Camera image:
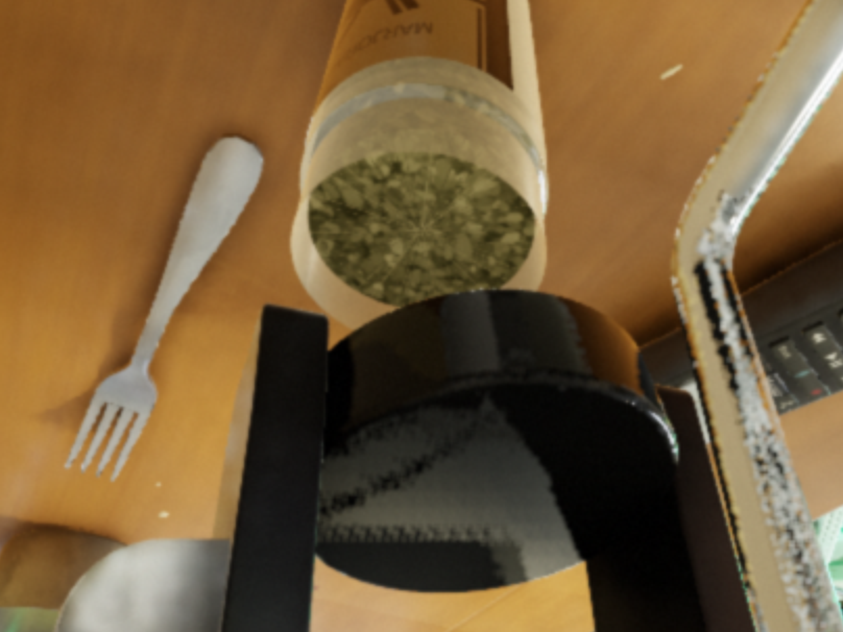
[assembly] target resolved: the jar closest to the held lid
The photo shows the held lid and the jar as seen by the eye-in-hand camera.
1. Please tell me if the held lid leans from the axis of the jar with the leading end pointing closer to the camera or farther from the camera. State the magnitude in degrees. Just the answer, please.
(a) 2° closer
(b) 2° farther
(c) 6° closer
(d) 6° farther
b
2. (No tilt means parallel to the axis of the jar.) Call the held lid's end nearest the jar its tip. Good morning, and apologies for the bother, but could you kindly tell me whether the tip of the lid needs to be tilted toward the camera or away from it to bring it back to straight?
Toward
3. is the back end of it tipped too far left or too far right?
right
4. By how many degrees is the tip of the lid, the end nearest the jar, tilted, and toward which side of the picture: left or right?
8° to the left
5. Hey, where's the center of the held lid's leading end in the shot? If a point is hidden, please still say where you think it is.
(473, 420)
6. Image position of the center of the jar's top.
(421, 230)
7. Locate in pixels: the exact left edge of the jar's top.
(307, 224)
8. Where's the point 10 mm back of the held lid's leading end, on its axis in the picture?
(485, 486)
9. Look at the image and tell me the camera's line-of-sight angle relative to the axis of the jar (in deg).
39°
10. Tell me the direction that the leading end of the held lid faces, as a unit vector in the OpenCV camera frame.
[-0.14, -0.71, 0.69]
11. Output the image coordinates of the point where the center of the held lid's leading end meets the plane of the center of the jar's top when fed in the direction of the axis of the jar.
(473, 234)
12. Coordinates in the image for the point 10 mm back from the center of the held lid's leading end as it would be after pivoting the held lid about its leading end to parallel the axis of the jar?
(472, 489)
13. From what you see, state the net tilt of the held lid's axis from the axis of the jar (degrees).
9°
